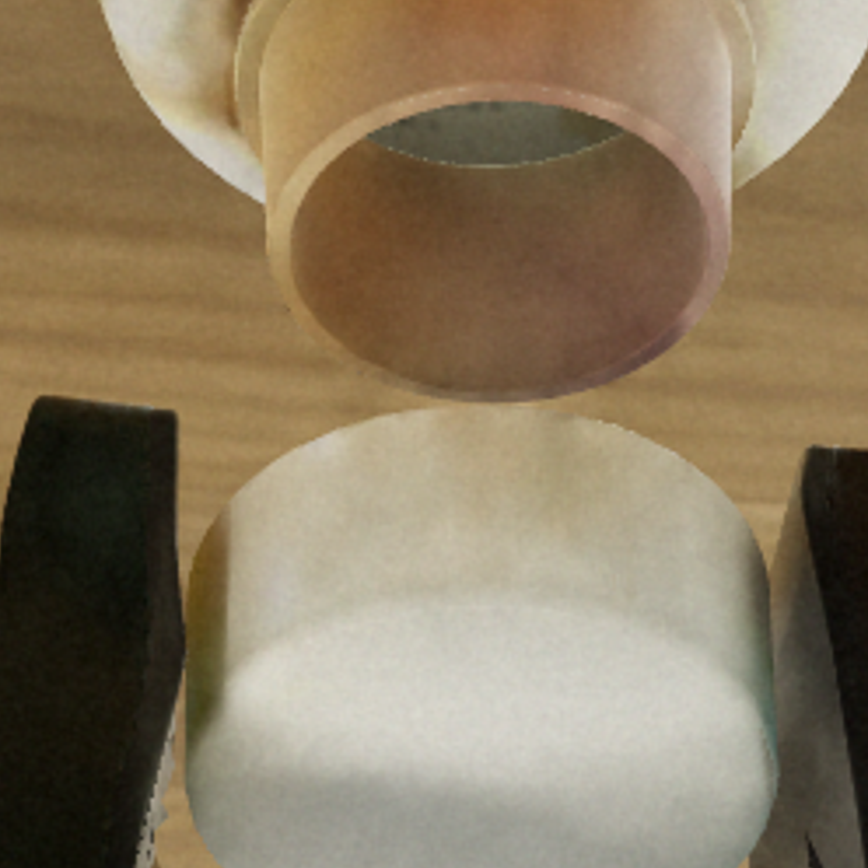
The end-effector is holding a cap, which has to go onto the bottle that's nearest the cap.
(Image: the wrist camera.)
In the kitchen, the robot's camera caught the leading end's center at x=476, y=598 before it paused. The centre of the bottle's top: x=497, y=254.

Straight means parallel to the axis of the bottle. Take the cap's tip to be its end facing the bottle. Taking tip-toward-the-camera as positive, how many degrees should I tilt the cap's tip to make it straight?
3 degrees
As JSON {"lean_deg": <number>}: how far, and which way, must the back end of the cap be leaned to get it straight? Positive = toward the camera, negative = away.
{"lean_deg": -3}
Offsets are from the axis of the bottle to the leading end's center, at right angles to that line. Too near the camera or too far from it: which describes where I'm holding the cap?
Too far from it.
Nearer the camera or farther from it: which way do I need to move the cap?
Nearer the camera.
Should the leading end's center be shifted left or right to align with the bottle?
right
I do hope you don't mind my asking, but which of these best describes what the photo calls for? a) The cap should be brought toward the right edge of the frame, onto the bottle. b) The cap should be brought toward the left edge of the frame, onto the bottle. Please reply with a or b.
a
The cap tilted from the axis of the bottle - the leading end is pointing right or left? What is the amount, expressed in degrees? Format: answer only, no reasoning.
0 deg
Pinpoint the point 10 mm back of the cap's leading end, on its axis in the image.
x=480, y=771
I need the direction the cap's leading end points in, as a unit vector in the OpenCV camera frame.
[0.03, -0.69, 0.72]
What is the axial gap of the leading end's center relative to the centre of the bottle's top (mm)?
13.8 mm
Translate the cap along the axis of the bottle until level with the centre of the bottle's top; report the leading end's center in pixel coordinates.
x=472, y=379
